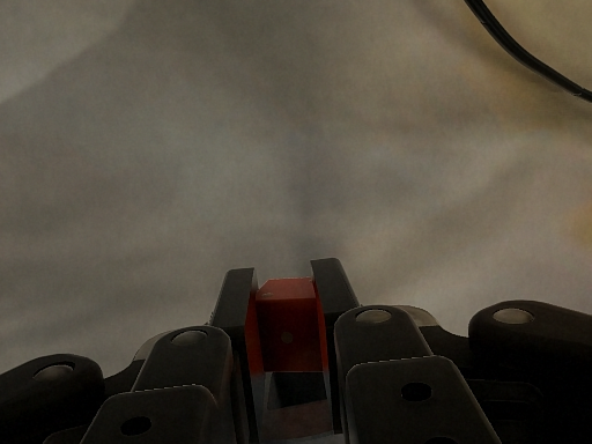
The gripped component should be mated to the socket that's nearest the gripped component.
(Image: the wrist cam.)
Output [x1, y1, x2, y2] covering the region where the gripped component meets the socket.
[220, 224, 440, 444]
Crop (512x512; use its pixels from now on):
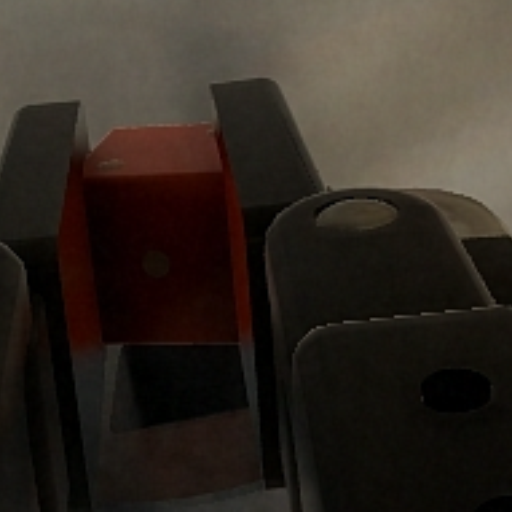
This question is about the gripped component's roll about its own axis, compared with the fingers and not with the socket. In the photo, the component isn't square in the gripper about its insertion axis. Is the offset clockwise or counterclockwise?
Clockwise
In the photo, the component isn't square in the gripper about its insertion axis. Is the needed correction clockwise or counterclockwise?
Counterclockwise
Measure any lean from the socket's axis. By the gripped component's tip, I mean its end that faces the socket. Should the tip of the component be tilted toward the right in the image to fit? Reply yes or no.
yes
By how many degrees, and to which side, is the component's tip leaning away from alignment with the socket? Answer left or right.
6 degrees, left
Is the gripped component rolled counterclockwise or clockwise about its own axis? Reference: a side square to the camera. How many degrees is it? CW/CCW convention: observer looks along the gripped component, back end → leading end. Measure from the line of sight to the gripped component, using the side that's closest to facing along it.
16° clockwise
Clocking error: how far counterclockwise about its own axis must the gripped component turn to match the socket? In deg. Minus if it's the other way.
12
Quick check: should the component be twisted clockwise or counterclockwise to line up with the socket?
counterclockwise
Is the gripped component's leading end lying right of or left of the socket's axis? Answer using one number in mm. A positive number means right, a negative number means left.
0
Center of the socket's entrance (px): (204, 368)
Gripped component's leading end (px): (187, 309)
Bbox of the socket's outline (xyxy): [107, 309, 300, 436]
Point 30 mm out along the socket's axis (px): (133, 75)
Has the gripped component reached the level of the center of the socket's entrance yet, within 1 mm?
No
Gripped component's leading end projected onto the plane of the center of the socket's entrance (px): (201, 369)
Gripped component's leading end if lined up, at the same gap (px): (189, 308)
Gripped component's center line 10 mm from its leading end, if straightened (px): (163, 212)
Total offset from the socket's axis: 0 mm
